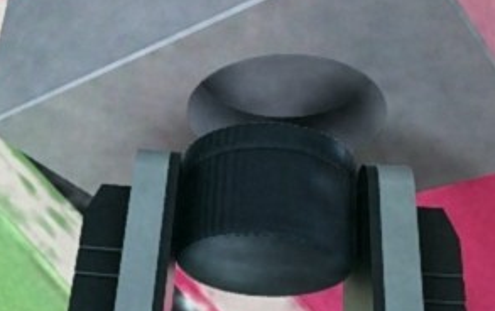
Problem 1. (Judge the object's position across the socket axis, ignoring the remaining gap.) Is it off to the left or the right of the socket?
left
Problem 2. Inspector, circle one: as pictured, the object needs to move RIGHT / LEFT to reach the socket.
Right
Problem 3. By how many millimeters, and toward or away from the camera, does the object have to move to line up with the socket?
2 mm toward the camera.
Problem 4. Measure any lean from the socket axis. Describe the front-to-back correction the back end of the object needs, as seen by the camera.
Leaning toward the camera
